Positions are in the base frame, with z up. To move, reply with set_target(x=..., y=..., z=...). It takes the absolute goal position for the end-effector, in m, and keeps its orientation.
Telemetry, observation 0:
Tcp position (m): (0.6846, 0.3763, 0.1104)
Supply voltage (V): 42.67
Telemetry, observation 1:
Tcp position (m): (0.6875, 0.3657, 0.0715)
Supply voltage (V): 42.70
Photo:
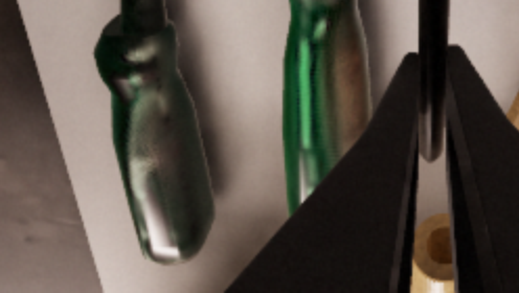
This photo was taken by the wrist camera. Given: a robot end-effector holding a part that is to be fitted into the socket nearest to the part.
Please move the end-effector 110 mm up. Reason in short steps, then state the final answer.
Now at (0.6875, 0.3657, 0.0715)
Move by (0.0000, 0.0000, 0.1100)
x: 0.6875 + 0.0000 = 0.6875
y: 0.3657 + 0.0000 = 0.3657
z: 0.0715 + 0.1100 = 0.1815
Answer: set_target(x=0.6875, y=0.3657, z=0.1815)
